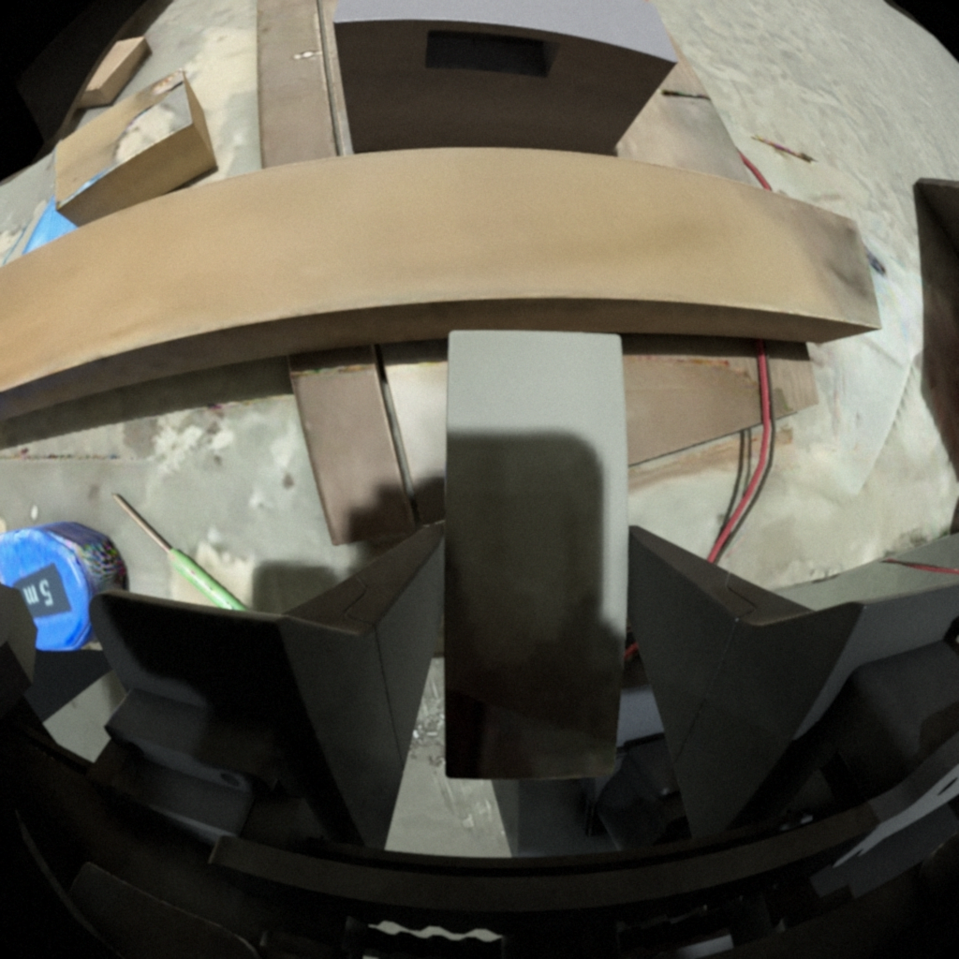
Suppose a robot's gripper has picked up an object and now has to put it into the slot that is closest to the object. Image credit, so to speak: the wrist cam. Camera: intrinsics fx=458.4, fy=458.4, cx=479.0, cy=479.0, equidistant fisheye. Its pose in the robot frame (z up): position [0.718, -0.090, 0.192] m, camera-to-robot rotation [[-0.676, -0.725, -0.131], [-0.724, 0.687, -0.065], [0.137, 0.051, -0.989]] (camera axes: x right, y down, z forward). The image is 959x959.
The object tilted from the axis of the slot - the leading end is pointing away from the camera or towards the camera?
away
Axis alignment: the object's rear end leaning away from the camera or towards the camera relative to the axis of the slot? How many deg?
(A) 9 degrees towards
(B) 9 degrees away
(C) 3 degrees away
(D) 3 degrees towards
A
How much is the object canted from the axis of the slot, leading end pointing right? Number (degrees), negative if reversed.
+1
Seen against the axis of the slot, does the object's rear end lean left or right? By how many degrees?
left, 1 degree
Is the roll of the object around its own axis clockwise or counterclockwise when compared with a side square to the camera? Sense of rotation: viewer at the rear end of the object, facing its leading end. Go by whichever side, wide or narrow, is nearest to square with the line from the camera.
clockwise
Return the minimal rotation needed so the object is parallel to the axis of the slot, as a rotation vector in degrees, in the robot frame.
[-5, -6, 3]
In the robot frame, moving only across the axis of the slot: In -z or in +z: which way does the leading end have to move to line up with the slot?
+z
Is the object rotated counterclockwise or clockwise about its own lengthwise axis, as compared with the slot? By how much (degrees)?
counterclockwise, 10 degrees
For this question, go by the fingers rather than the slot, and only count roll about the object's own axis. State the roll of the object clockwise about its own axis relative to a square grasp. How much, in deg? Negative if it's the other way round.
0
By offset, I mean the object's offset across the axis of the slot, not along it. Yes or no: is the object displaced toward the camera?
No
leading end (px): (533, 343)
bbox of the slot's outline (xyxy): [424, 29, 561, 78]
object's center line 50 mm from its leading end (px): (534, 541)
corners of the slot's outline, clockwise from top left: (427, 29), (561, 43), (547, 78), (424, 68)
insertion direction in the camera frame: [-0.03, -1.00, -0.06]
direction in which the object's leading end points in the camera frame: [0.01, -1.00, 0.09]
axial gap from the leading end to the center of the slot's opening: 106 mm
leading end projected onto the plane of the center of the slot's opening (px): (511, 60)
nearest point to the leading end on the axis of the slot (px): (507, 340)
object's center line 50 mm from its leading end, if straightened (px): (538, 537)
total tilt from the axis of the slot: 9 degrees
